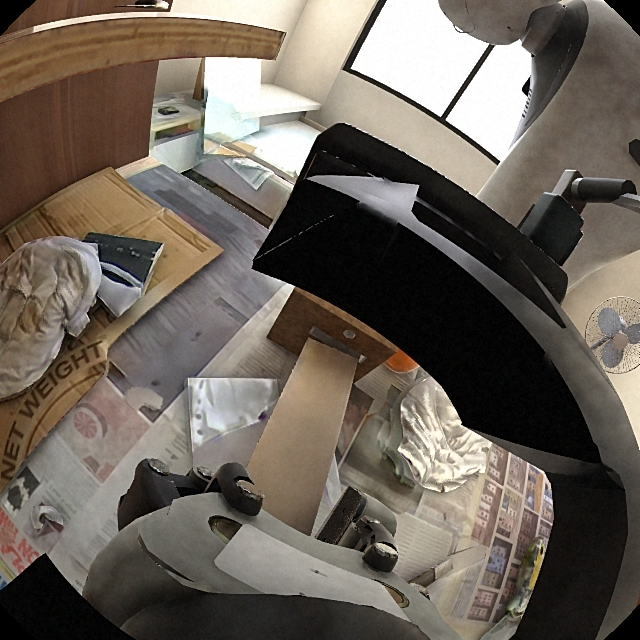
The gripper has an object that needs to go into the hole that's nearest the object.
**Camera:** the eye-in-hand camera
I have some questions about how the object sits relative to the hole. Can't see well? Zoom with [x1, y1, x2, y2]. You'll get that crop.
[180, 280, 430, 530]
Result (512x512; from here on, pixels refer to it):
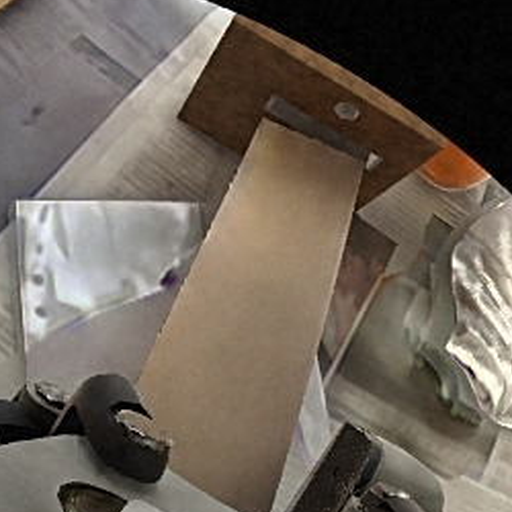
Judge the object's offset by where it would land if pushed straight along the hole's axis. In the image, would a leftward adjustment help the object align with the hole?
No
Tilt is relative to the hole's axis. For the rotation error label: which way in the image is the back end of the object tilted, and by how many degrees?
Right, 2°
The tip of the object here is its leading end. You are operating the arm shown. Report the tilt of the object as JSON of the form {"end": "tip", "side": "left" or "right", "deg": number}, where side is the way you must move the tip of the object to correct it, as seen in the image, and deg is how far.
{"end": "tip", "side": "right", "deg": 2}
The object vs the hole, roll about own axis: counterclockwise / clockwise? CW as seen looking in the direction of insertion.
counterclockwise
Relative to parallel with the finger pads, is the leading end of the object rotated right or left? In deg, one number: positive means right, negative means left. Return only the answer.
-5
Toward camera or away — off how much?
2.7 mm toward the camera.
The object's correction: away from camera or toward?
Away from the camera.
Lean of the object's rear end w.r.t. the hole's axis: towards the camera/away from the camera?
towards
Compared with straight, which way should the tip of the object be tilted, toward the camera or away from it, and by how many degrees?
Toward the camera, 13°
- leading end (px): [312, 144]
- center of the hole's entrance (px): [323, 134]
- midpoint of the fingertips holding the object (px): [206, 452]
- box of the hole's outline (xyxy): [267, 97, 379, 168]
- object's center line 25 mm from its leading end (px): [297, 185]
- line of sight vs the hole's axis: 53 degrees
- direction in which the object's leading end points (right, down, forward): [0.24, -0.54, 0.81]
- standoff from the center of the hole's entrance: 0.0088 m
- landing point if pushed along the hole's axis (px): [318, 128]
